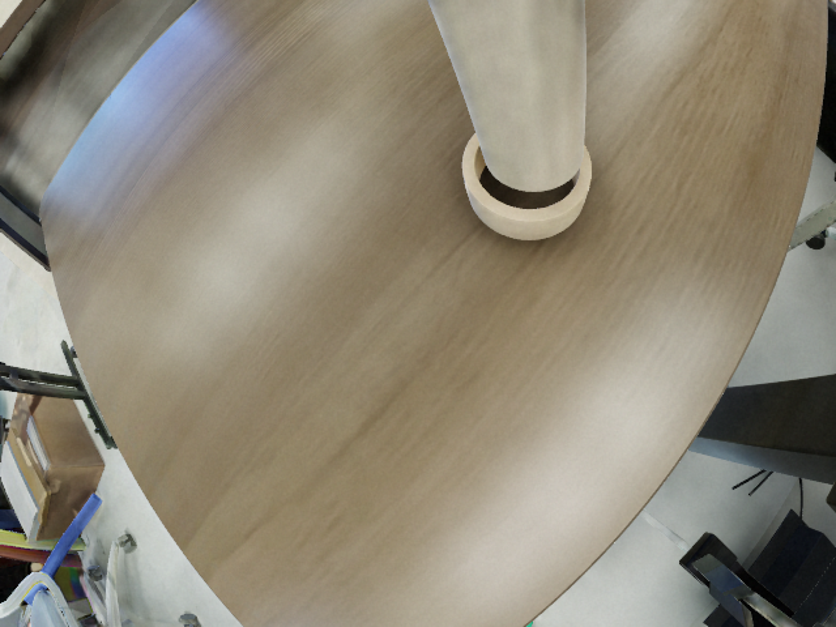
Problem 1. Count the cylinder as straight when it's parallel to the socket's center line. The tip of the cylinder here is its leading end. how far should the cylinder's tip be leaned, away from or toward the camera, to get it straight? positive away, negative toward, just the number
+2°
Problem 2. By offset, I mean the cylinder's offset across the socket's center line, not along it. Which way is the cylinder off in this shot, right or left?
It's off to the right.
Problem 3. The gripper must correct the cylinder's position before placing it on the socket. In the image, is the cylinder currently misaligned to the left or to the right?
To the right
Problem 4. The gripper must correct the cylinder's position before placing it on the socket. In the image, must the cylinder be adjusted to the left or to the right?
To the left
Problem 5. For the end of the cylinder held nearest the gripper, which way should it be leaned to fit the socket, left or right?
right
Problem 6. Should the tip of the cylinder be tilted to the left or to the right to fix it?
The tip should be tilted to the left.
